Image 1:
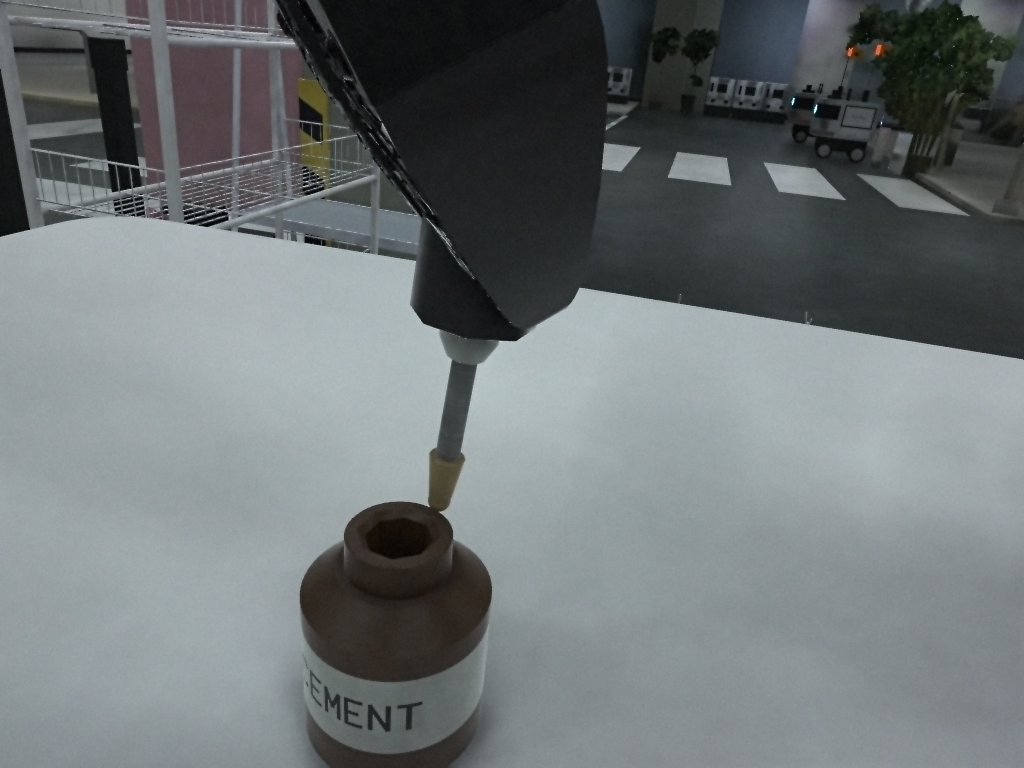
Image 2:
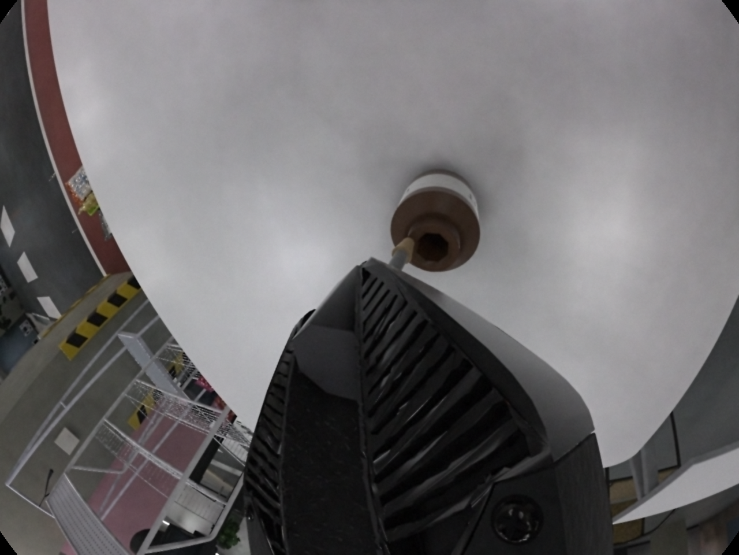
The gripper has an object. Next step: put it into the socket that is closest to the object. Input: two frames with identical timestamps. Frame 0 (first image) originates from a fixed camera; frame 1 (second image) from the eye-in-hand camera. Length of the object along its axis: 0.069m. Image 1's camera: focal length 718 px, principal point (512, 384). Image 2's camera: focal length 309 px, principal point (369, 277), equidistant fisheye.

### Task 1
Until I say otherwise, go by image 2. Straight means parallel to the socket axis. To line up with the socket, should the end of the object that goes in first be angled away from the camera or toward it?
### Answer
toward

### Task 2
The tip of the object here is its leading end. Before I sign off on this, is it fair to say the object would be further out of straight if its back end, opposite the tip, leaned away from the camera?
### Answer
No

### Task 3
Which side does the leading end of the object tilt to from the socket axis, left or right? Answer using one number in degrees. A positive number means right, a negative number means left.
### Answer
4

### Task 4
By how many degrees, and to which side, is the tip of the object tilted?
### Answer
4° to the right

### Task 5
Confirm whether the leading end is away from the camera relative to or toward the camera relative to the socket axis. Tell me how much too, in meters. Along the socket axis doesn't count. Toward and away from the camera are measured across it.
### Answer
Toward, 0.002 m

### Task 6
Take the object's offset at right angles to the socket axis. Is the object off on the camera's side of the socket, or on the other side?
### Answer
the camera's side
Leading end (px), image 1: (437, 509)
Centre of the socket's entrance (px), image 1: (399, 531)
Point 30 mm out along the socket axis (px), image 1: (402, 400)
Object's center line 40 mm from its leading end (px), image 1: (469, 334)
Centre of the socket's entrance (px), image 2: (432, 249)
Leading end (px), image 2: (409, 241)
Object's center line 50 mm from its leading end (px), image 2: (367, 315)
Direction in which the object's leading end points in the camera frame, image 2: [0.33, -0.48, 0.81]
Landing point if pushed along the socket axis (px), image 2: (410, 239)
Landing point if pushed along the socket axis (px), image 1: (437, 515)

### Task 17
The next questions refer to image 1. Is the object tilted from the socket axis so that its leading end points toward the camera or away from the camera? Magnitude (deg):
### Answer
Toward, 1°
